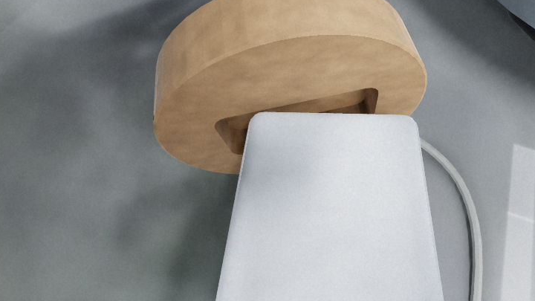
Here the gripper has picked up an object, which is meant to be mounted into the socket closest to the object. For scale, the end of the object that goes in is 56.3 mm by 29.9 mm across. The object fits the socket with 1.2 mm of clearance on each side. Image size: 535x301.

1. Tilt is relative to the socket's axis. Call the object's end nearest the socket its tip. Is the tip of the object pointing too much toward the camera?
No
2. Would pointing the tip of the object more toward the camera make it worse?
No
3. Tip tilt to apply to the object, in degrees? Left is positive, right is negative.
+15°
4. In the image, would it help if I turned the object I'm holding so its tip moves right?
No
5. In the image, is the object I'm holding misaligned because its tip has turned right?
Yes
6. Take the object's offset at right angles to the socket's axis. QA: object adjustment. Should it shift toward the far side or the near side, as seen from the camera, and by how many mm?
Far side, 2.6 mm
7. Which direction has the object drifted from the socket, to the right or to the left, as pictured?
It has drifted to the right.
